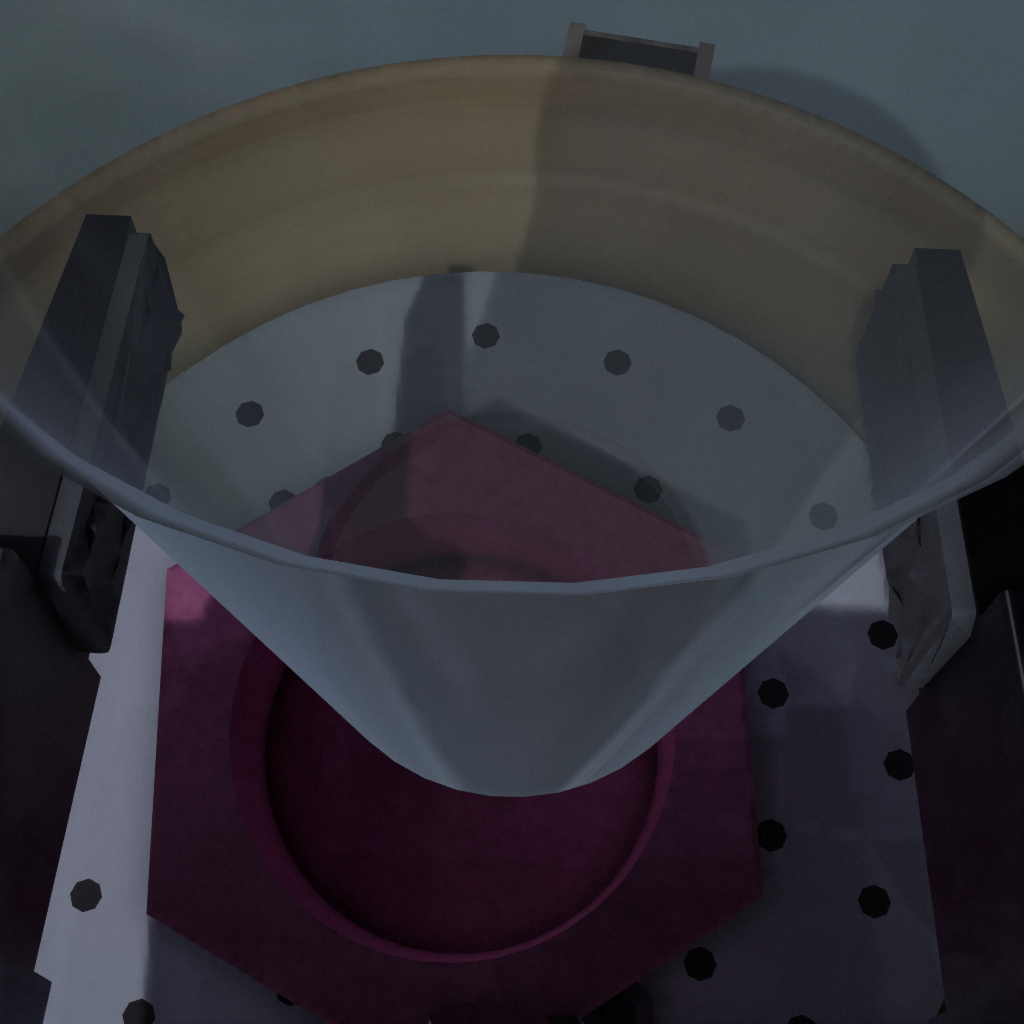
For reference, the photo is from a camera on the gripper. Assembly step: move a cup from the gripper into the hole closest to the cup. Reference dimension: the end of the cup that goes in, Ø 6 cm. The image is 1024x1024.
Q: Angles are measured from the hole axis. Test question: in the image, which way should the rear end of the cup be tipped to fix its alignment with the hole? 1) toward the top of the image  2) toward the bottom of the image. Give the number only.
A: 2
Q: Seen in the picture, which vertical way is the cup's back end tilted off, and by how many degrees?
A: Up, 6°
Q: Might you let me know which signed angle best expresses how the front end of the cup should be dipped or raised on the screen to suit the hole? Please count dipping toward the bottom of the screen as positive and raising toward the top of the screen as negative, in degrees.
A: -6°
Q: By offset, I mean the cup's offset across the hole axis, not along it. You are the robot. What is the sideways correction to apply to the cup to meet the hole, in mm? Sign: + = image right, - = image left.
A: -9.0 mm
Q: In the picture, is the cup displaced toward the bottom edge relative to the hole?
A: No
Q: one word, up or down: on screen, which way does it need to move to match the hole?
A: down
